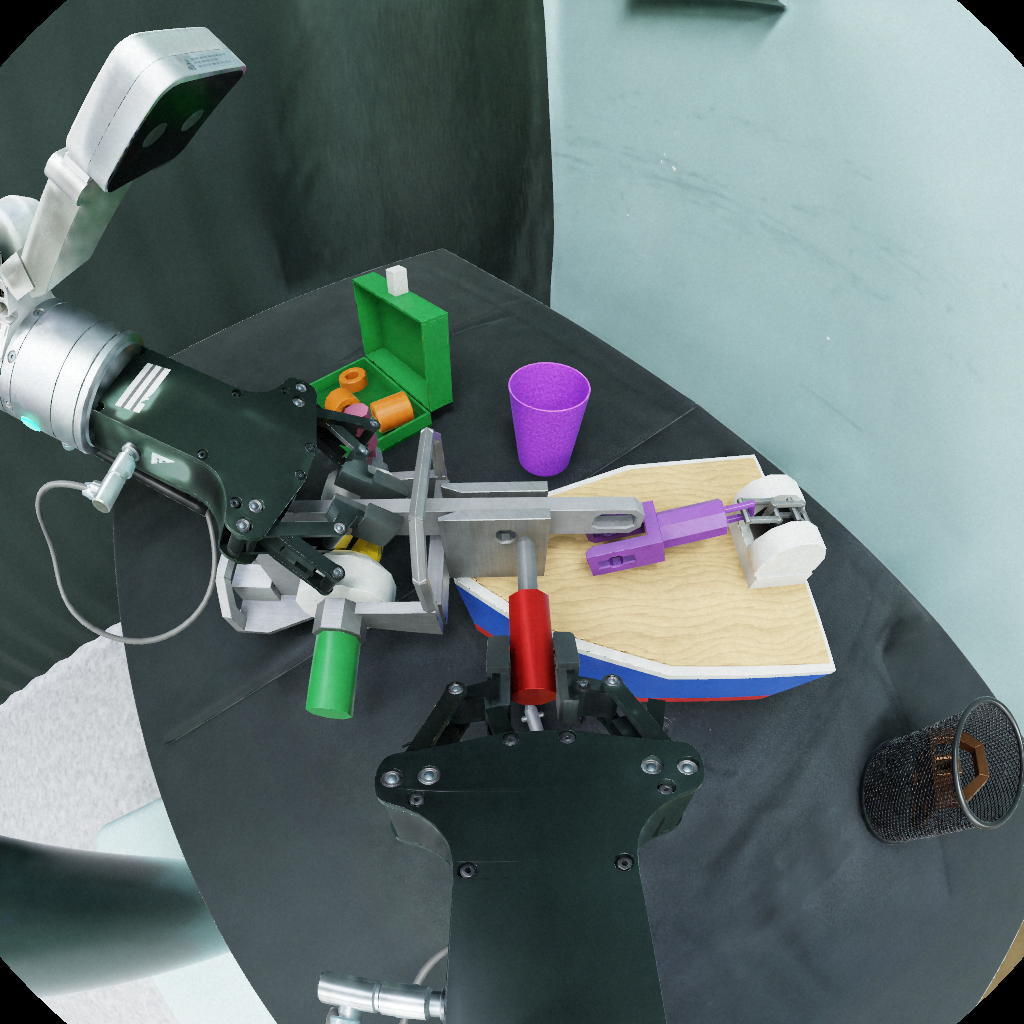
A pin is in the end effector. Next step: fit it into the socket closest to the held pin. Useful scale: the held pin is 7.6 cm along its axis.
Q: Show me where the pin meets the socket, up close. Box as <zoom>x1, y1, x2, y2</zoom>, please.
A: <zoom>470, 500, 580, 610</zoom>
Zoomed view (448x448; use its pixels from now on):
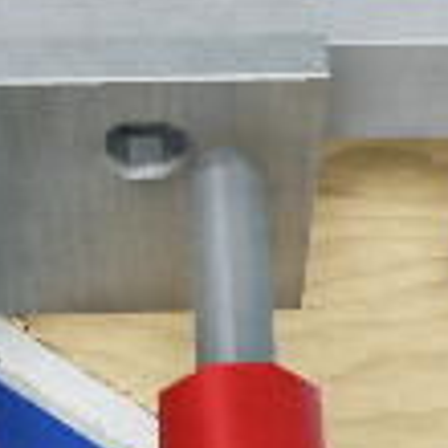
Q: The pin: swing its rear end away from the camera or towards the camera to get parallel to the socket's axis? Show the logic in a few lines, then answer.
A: Leading end at (223, 156)
30 mm back along its center line: (236, 379)
If it were straight, that would be at (234, 399)
The difference has a component of 17.1 px towards the camera
At about 4.42 px/mm, that's 17.1 / 4.42 = 3.9 mm
Its rear end leans asin(3.9 / 30) = 7° that way, so its leading end points away from the camera
Answer: Away
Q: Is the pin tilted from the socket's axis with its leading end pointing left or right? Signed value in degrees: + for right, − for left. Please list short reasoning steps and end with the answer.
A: Leading end at (223, 156)
30 mm back along its center line: (236, 379)
If it were straight, that would be at (234, 399)
The difference has a component of 2.0 px right
At about 9.83 px/mm, that's 2.0 / 9.83 = 0.2 mm
Its rear end leans asin(0.2 / 30) = 0° that way
Answer: 0
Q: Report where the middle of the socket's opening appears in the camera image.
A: (146, 149)
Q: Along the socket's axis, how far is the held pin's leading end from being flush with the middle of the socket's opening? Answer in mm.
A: 3.0 mm
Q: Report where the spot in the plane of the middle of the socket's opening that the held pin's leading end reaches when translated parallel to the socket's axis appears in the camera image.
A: (222, 134)
